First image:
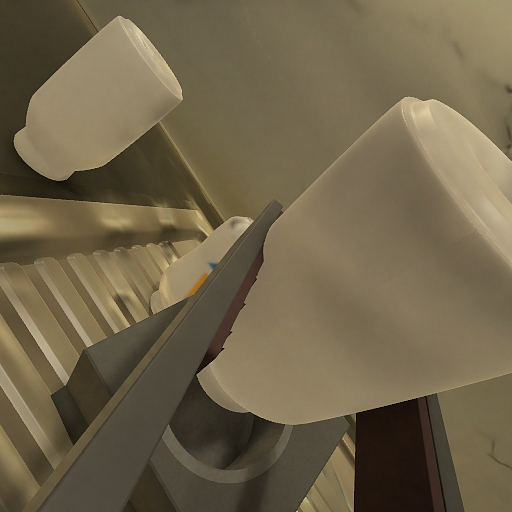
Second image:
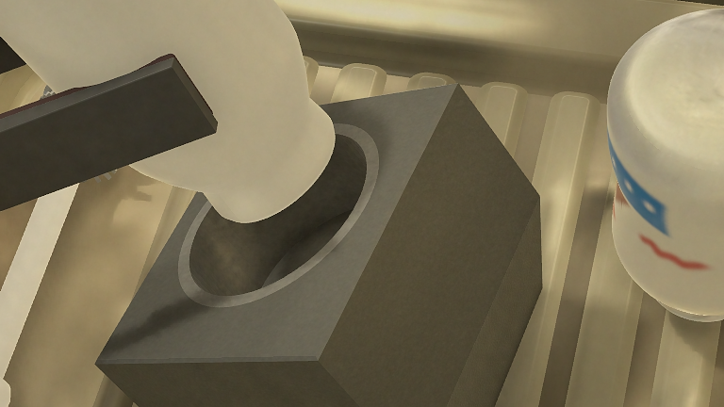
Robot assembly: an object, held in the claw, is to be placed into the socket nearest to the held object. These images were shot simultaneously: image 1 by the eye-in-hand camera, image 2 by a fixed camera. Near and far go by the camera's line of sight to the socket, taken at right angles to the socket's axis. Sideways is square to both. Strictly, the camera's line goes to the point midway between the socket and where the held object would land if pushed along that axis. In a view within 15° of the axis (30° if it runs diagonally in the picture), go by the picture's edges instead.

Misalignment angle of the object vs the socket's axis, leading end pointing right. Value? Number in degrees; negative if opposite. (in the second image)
2

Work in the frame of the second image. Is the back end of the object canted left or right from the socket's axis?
Left

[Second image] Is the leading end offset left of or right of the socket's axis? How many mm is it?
7.4 mm right

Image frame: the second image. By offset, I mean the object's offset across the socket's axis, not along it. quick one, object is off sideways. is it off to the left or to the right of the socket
to the right

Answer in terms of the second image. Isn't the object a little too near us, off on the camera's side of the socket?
No

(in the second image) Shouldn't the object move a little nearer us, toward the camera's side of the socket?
Yes
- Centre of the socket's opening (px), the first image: x=230, y=387
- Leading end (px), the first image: x=236, y=360
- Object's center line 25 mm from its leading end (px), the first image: x=273, y=338
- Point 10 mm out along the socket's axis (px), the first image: x=243, y=379
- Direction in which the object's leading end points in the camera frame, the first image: [-0.52, 0.51, 0.68]
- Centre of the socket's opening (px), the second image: x=276, y=212
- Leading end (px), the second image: x=277, y=169
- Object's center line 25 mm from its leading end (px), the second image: x=218, y=102
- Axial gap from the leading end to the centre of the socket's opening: 8.5 mm
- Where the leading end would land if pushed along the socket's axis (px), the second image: x=296, y=191
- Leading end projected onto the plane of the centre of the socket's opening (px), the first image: x=226, y=367

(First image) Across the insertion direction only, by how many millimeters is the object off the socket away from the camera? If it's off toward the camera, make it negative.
+2.5 mm

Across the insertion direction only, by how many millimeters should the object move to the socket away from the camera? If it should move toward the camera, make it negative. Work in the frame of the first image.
-2.5 mm
